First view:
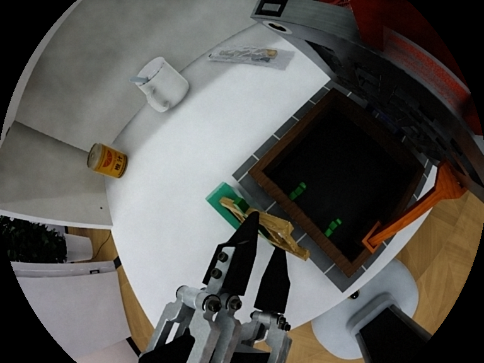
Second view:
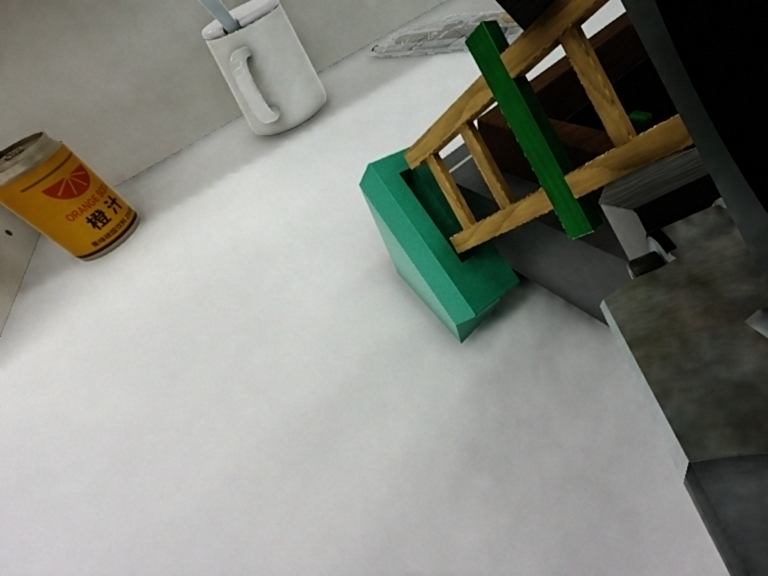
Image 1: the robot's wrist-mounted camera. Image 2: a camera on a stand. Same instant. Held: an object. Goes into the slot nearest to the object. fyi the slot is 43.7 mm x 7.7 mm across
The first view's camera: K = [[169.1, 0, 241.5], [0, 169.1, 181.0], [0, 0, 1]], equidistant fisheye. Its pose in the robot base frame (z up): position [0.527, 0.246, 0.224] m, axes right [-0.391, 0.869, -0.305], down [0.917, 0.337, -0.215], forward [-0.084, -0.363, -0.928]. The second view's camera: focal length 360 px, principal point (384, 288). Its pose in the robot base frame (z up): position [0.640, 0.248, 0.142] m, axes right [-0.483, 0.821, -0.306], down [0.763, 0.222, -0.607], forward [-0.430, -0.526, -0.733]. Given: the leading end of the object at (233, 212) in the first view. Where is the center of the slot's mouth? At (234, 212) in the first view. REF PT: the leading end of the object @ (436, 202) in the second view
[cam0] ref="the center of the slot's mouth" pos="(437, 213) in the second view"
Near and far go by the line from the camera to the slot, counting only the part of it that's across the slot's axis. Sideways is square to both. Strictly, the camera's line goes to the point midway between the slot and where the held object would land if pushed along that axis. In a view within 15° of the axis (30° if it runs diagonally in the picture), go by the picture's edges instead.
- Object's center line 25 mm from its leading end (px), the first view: (245, 218)
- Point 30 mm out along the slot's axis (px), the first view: (244, 219)
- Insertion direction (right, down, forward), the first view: [-0.35, -0.06, 0.94]
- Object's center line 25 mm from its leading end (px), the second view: (482, 169)
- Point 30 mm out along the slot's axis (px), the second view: (478, 168)
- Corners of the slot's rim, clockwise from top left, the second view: (398, 173), (413, 166), (475, 254), (462, 262)
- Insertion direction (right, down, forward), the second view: [-0.32, 0.31, 0.90]
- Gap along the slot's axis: 5 mm
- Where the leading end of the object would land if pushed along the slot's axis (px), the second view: (430, 208)
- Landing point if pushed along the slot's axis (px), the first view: (231, 211)

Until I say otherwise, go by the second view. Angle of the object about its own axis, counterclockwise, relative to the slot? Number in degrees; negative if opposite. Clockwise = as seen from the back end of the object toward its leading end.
-0.3

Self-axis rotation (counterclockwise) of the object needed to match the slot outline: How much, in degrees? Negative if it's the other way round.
0.3

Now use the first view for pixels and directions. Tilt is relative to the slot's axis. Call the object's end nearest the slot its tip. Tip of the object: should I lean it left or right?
Right.

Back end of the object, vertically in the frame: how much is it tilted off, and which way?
2.1°, down

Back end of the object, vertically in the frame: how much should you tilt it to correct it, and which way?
2.1°, up
